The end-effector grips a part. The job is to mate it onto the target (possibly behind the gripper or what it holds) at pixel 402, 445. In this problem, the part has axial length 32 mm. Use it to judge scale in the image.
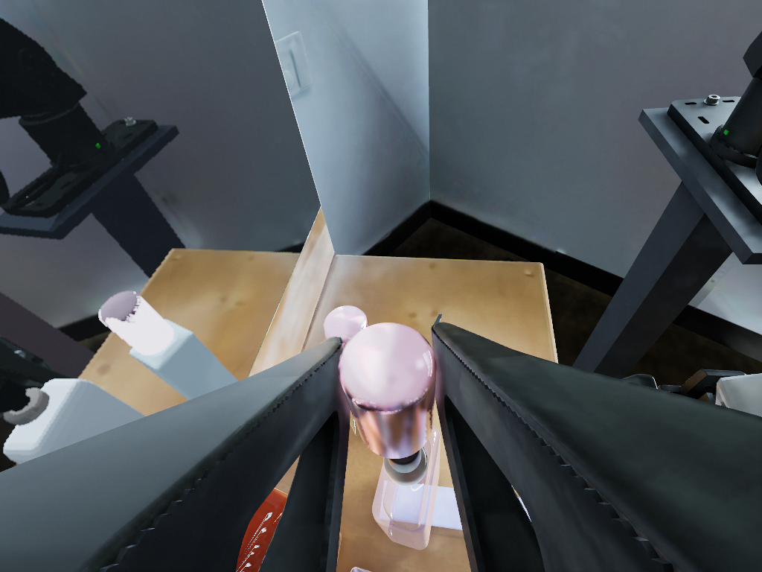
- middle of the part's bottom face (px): (395, 419)
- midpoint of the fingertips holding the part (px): (389, 353)
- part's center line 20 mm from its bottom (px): (389, 384)
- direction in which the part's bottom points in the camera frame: [0.08, 0.64, 0.76]
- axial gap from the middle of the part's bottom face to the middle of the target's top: 30.9 mm
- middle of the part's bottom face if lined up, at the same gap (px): (394, 407)
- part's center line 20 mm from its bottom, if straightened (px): (387, 383)
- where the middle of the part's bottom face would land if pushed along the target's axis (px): (402, 455)

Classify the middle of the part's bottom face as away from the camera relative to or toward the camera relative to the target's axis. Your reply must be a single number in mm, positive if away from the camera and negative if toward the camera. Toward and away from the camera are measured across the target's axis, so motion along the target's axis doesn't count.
-3.0

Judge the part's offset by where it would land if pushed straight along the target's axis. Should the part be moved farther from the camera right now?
Yes

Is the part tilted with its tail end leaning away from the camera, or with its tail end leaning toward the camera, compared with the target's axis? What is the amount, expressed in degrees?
0.6 deg toward
